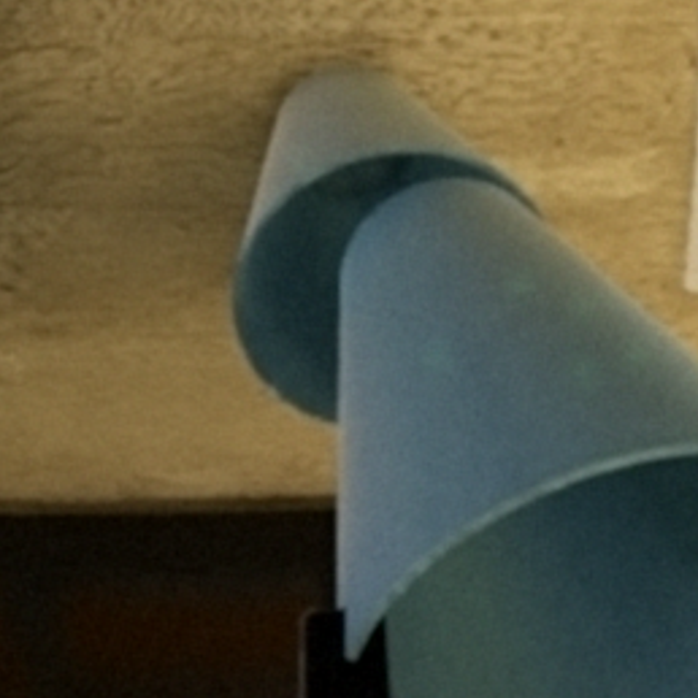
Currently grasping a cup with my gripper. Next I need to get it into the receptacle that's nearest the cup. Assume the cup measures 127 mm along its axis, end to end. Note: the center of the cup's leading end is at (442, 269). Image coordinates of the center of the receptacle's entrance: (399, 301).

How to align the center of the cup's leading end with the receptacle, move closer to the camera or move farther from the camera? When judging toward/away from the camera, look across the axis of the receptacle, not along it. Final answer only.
Farther
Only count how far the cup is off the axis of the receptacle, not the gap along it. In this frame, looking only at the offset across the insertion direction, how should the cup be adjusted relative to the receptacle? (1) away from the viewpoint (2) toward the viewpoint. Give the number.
1
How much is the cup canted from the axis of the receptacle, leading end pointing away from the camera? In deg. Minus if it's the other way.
0
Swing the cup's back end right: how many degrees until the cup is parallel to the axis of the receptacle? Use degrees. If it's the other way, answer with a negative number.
-1
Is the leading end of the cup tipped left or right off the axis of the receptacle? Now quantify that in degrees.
1 degree left
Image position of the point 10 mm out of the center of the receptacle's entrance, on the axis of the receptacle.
(405, 321)
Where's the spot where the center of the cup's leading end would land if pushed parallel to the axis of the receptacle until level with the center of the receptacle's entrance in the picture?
(440, 263)
